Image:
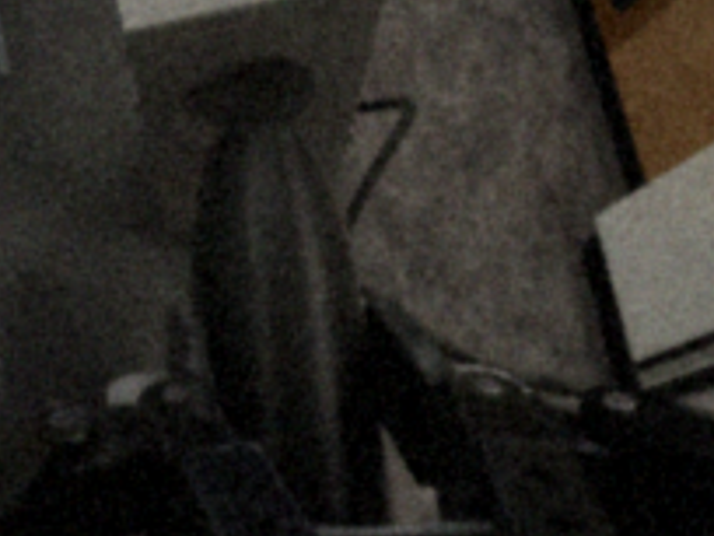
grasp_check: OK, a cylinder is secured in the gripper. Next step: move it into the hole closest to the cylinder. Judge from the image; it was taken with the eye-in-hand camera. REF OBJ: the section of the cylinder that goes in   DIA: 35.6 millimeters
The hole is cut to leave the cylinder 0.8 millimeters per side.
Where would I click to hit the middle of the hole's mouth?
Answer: (246, 104)
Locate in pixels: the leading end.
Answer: (257, 142)
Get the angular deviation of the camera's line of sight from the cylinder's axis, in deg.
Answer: 64.1
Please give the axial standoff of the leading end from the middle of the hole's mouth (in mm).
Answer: 11.8
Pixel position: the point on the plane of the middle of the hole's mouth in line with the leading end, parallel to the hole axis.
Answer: (245, 104)
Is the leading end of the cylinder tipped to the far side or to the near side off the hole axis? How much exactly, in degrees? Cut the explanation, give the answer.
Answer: 4.3° to the near side
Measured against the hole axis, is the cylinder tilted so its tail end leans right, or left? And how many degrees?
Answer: 10.0° left
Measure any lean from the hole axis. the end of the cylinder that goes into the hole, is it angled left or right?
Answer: right
